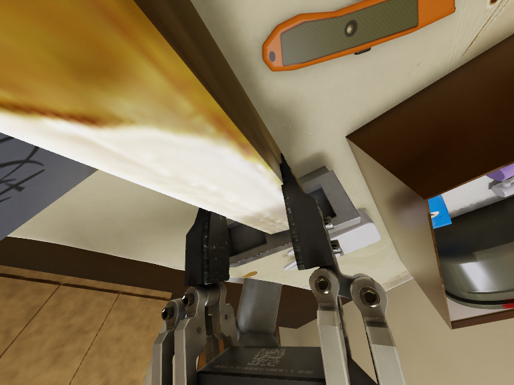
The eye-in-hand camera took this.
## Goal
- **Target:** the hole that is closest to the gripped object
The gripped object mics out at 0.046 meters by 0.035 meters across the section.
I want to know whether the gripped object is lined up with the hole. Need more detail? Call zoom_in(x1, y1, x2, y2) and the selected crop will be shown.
zoom_in(70, 0, 350, 280)
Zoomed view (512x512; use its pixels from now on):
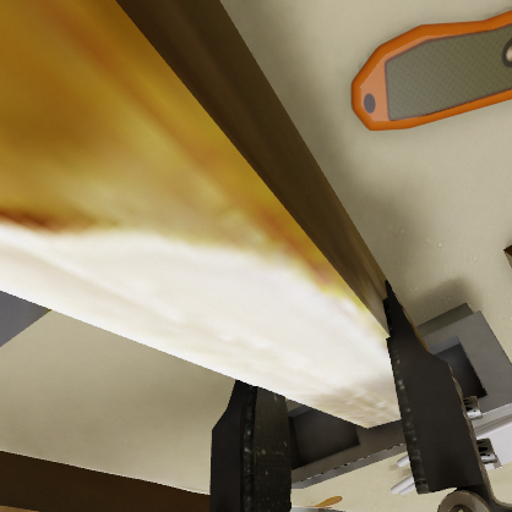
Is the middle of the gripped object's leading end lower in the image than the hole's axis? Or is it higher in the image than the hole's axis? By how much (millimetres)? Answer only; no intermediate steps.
2.7 mm lower
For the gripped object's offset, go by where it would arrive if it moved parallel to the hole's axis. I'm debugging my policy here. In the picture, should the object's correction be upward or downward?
Upward
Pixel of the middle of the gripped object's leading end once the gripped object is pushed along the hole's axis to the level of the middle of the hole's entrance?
(399, 389)
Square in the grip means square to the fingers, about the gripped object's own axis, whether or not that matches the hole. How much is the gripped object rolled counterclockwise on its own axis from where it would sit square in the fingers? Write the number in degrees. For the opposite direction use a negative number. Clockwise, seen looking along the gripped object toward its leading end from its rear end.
2
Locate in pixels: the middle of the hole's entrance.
(428, 381)
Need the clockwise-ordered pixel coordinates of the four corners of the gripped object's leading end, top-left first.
(356, 372), (428, 348), (447, 406), (367, 428)
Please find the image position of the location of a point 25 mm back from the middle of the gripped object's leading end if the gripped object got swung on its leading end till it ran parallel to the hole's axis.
(382, 375)
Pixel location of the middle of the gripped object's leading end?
(397, 388)
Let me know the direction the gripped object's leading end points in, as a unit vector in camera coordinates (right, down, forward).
[0.44, 0.34, 0.83]
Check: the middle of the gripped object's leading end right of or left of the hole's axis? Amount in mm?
17.1 mm left
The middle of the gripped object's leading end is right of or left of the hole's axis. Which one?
left
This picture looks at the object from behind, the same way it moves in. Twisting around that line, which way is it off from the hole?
Clockwise.
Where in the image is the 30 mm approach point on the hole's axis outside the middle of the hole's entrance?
(414, 364)
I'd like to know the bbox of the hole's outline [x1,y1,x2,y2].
[379, 335, 487, 428]
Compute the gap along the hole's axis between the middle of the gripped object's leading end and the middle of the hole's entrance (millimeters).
3.8
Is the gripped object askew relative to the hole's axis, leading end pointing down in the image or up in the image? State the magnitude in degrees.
1° up
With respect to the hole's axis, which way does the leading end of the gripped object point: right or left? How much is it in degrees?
1° left
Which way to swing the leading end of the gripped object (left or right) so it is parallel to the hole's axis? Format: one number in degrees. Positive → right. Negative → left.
1
